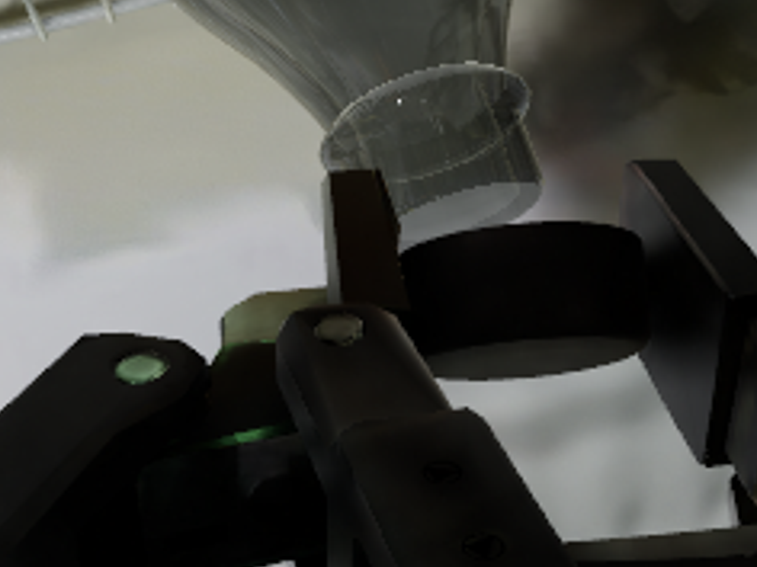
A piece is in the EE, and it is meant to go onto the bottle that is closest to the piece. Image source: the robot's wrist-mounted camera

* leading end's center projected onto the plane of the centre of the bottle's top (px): (491, 181)
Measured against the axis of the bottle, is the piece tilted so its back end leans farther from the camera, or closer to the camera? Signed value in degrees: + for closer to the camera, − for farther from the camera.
-0.6
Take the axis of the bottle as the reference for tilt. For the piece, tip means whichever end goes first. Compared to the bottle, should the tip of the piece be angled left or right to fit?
Left.
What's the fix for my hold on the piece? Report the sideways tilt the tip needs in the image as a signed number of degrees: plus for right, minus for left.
-13.2°
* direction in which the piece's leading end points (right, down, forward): [-0.02, -0.91, 0.42]
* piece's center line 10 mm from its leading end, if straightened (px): (542, 333)
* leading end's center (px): (516, 255)
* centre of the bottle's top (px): (456, 221)
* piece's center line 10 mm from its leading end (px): (523, 337)
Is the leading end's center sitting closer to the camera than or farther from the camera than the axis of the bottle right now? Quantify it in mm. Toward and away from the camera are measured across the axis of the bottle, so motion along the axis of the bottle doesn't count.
closer, 11.2 mm
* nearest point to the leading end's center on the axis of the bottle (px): (479, 291)
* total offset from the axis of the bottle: 12.6 mm
